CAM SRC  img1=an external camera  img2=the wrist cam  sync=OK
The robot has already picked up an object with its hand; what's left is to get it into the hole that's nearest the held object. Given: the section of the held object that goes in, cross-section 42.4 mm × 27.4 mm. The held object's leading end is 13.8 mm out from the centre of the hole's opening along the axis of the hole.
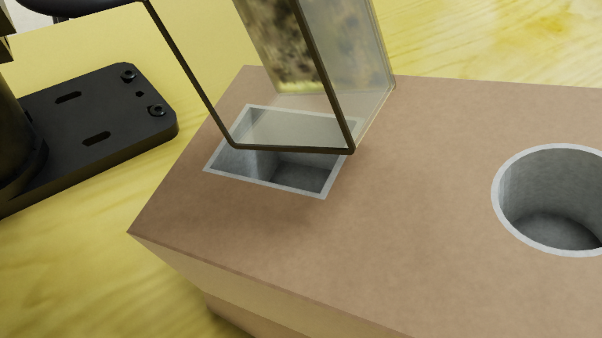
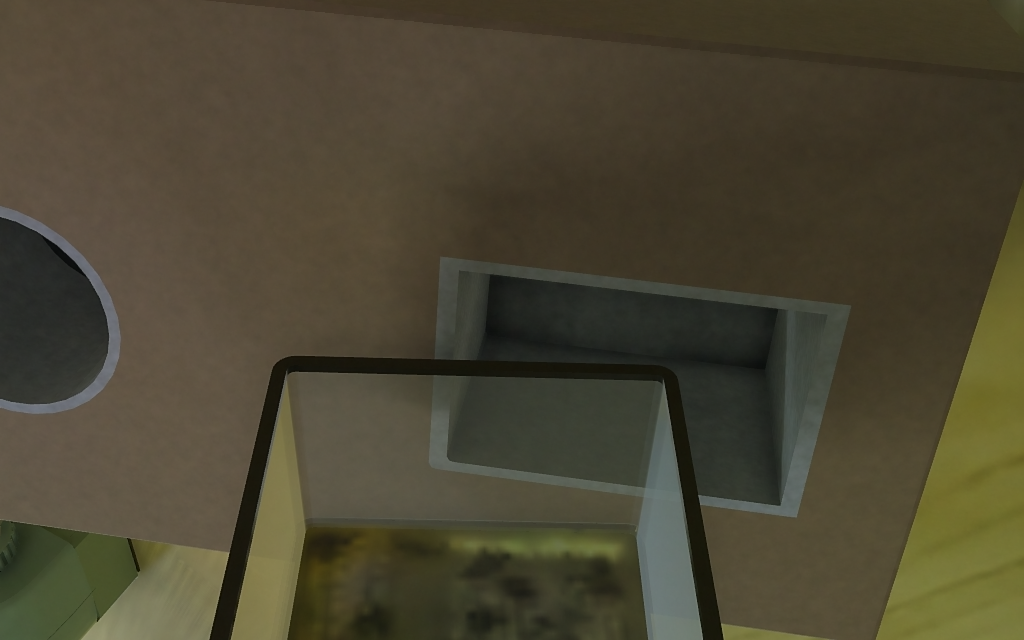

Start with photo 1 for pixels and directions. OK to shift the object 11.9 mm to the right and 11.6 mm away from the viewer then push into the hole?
No. That move goes the wrong way. Tilt the object's back end 13 deg toward the viewer, pivoting on its leading end. Shift the object 11.9 mm to the left and 11.6 mm away from the viewer. Then slide it straight in.
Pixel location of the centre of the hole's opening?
[281, 145]
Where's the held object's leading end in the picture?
[313, 121]
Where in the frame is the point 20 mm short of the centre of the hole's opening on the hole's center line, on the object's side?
[256, 102]
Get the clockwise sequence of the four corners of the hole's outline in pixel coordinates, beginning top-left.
[249, 107], [357, 120], [321, 194], [209, 168]
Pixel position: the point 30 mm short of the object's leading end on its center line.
[269, 23]
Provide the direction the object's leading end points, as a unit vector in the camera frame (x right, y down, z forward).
[0.37, 0.73, 0.58]
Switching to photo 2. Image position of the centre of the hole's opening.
[624, 392]
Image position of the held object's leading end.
[471, 446]
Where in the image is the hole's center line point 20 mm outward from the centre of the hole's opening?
[615, 496]
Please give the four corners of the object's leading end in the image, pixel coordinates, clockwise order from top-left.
[275, 351], [670, 361], [640, 528], [297, 521]
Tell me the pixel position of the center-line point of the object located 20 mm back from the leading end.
[467, 594]
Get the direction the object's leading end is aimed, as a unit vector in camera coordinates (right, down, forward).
[-0.01, -0.65, 0.76]
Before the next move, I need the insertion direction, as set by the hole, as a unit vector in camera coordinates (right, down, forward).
[0.13, -0.50, 0.86]
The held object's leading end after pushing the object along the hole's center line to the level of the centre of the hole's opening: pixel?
[489, 380]
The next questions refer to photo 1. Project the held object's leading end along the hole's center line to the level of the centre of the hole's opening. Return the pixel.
[326, 151]
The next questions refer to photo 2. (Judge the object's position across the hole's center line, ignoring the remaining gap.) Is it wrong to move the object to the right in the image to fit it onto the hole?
No
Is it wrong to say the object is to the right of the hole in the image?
Yes
